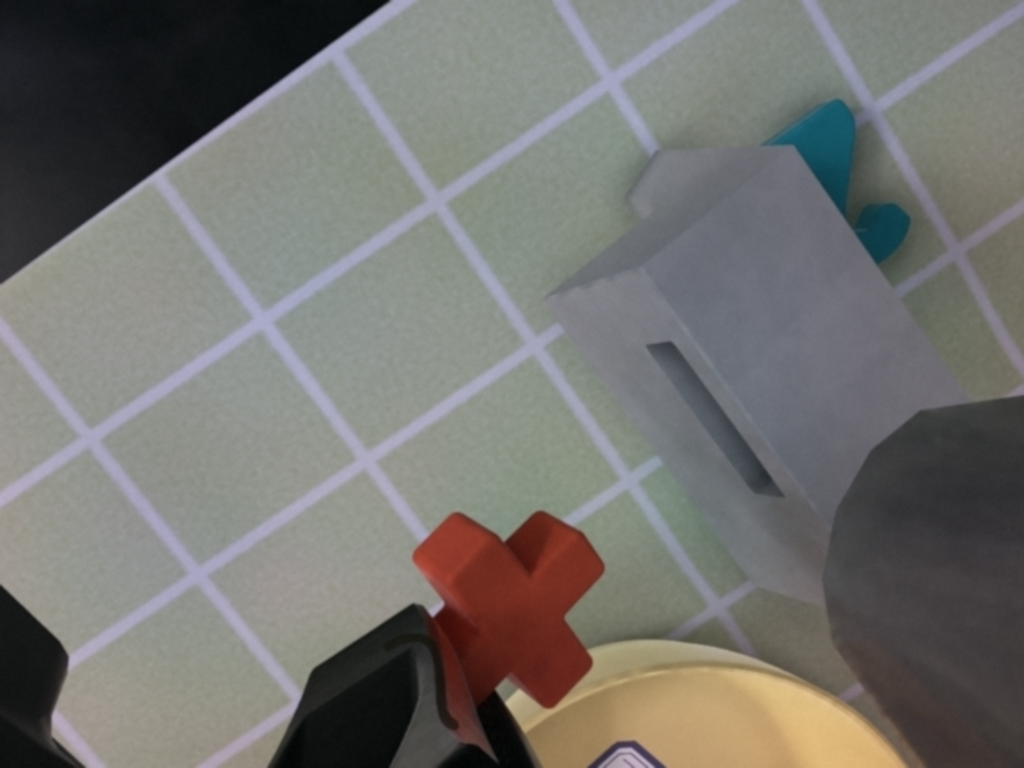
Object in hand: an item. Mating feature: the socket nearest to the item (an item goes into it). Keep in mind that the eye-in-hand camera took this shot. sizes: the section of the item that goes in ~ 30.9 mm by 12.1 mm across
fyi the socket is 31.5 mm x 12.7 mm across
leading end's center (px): x=574, y=536
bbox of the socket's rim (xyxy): [643, 340, 787, 498]
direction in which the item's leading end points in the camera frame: [0.69, -0.67, 0.26]
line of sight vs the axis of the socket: 72 degrees
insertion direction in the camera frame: [0.76, -0.61, 0.21]
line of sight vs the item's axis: 78 degrees
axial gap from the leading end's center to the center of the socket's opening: 29.7 mm
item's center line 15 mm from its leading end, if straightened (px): x=501, y=597
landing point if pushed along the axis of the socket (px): x=712, y=419
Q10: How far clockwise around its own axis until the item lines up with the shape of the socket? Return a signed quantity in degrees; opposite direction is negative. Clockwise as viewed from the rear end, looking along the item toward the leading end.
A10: -22
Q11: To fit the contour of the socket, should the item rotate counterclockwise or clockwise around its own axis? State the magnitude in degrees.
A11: 22 degrees counterclockwise
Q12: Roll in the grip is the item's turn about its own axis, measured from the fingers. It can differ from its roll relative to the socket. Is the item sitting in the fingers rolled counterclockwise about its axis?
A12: no
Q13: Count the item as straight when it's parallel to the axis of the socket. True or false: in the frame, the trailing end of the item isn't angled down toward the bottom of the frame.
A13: False
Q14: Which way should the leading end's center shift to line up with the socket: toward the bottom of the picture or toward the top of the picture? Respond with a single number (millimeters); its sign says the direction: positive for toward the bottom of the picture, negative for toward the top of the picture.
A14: 0.3
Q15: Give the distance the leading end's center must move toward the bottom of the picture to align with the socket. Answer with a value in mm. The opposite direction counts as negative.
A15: 0.3
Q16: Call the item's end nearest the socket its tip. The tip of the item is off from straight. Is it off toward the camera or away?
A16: away
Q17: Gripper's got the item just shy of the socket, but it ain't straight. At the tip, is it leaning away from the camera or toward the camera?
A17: Away
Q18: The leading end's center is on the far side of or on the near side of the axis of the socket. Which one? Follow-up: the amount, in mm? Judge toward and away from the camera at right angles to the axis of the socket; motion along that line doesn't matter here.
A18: 0.5 mm to the far side
